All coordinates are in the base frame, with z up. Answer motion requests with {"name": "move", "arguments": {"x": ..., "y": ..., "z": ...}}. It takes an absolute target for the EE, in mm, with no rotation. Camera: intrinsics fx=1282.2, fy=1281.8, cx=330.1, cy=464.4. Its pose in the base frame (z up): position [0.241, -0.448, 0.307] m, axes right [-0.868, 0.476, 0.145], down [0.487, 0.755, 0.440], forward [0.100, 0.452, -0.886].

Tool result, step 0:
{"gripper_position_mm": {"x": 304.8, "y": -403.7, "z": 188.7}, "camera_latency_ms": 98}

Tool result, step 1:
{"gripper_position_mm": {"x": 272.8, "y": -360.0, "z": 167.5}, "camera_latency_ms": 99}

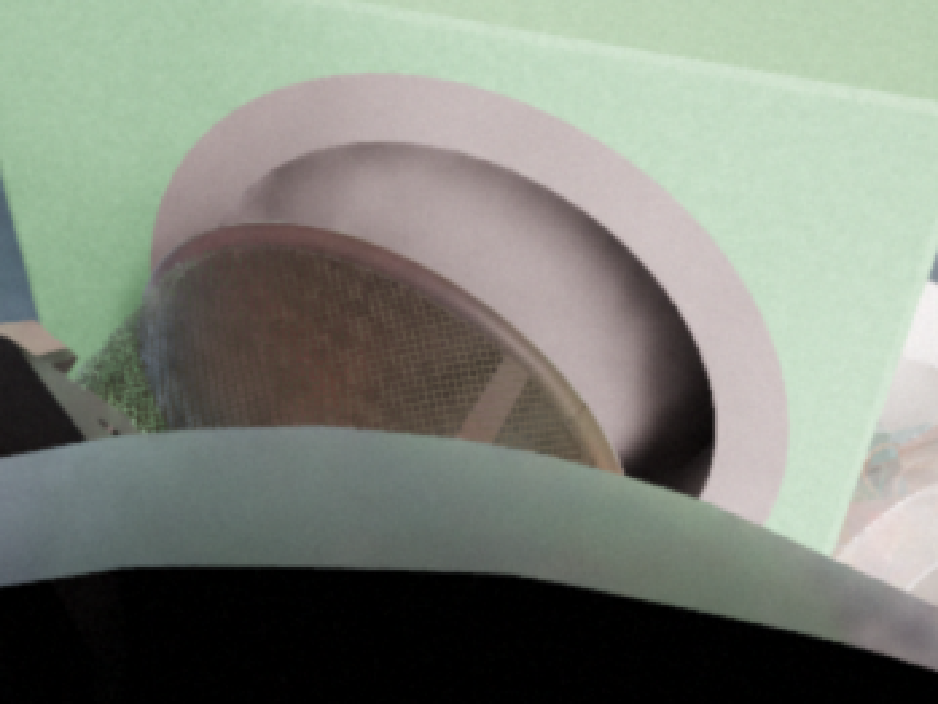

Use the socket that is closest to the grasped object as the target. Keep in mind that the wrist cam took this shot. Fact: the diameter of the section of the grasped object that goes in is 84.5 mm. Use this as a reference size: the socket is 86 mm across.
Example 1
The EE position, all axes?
{"x": 272.8, "y": -360.0, "z": 167.5}
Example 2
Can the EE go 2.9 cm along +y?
{"name": "move", "arguments": {"x": 272.8, "y": -331.0, "z": 167.5}}
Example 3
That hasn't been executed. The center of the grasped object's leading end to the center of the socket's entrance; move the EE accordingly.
{"name": "move", "arguments": {"x": 260.0, "y": -359.0, "z": 160.0}}
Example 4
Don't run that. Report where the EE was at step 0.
{"x": 304.8, "y": -403.7, "z": 188.7}
